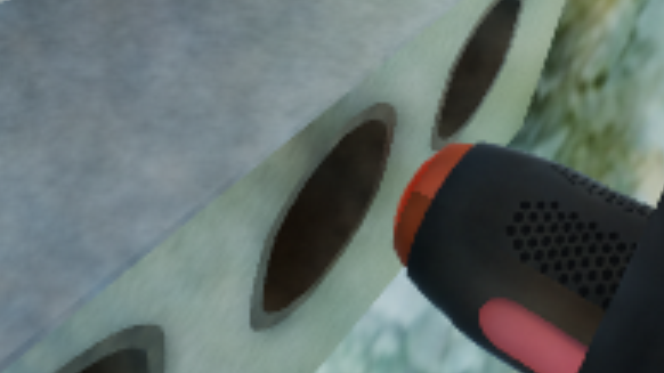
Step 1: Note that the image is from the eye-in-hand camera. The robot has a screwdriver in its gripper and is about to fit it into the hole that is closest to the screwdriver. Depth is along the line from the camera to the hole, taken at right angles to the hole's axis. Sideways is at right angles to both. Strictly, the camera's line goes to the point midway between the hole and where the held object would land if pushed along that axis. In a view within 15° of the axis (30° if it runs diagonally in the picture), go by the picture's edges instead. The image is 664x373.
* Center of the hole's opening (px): x=328, y=213
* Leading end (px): x=411, y=189
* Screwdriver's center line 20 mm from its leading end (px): x=524, y=253
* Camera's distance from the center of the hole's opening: 14.2 cm
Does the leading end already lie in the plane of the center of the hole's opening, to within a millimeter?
No
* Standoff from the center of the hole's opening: 5.4 mm
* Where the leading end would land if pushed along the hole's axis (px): x=382, y=172
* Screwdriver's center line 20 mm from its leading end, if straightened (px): x=525, y=252
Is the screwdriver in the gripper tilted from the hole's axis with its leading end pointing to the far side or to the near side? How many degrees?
1° to the far side
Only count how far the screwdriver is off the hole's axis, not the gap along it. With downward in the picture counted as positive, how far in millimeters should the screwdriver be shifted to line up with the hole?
+8.9 mm
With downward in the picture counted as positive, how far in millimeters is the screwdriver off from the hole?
-8.9 mm
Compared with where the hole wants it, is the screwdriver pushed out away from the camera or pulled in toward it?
Pushed out
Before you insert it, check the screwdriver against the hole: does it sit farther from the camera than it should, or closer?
Farther
